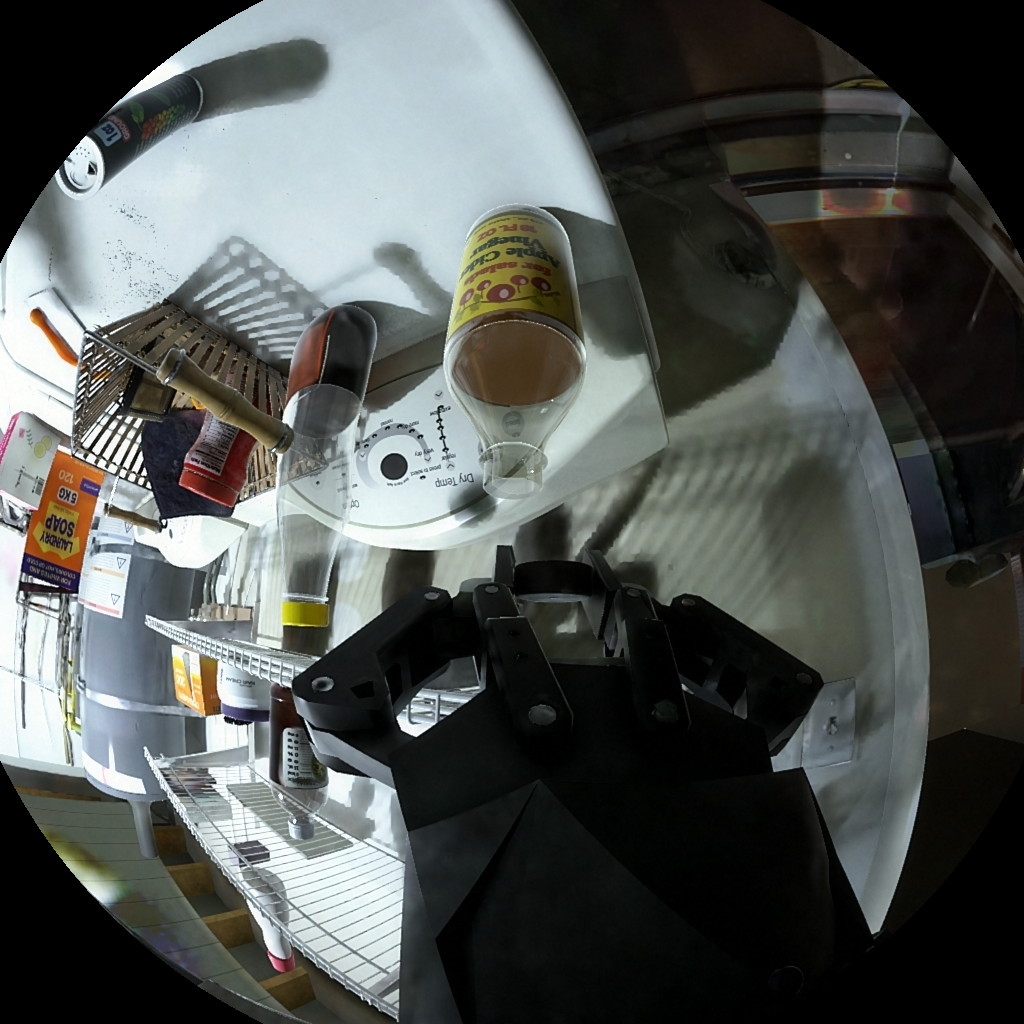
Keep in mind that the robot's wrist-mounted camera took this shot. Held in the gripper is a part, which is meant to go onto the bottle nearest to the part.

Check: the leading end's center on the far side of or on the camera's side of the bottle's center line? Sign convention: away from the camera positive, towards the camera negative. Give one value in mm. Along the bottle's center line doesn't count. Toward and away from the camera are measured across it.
1.0
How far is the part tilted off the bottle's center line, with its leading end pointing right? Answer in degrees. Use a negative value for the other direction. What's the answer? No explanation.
1
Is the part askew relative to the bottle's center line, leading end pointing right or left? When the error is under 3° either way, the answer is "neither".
neither
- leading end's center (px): [553, 568]
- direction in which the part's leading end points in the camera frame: [0.04, -0.94, 0.34]
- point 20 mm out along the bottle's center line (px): [511, 536]
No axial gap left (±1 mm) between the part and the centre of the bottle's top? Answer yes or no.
no
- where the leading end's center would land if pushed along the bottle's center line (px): [552, 490]
